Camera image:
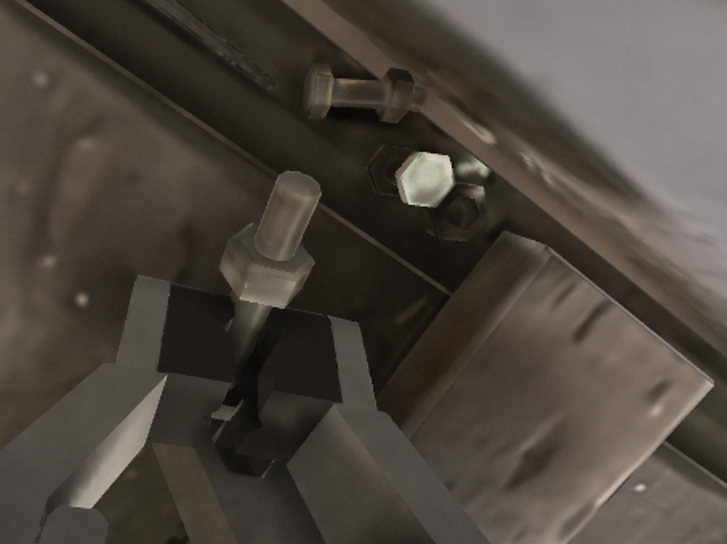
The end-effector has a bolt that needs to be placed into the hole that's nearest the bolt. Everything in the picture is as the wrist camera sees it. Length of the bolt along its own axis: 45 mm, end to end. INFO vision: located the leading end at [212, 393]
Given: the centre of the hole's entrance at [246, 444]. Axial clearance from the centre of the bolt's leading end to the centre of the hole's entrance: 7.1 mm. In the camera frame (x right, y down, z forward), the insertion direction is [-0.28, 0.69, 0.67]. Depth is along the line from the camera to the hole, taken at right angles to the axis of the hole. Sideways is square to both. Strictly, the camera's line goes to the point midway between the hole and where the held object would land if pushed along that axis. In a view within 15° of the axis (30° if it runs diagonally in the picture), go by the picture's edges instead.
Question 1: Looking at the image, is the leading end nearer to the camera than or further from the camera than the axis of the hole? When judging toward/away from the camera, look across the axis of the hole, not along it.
further
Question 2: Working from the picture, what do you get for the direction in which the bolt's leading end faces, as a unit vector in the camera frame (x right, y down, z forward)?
[-0.29, 0.74, 0.61]
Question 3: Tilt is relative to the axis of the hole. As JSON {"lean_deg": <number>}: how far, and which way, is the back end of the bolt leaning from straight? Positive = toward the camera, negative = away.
{"lean_deg": -4}
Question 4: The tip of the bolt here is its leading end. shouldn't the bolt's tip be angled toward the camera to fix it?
no
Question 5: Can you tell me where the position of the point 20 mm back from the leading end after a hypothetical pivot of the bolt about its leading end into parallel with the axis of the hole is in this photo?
[244, 323]
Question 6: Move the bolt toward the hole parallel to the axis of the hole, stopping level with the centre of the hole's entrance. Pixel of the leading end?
[202, 413]
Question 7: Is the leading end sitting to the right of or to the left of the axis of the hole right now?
left
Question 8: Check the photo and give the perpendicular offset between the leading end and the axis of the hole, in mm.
10
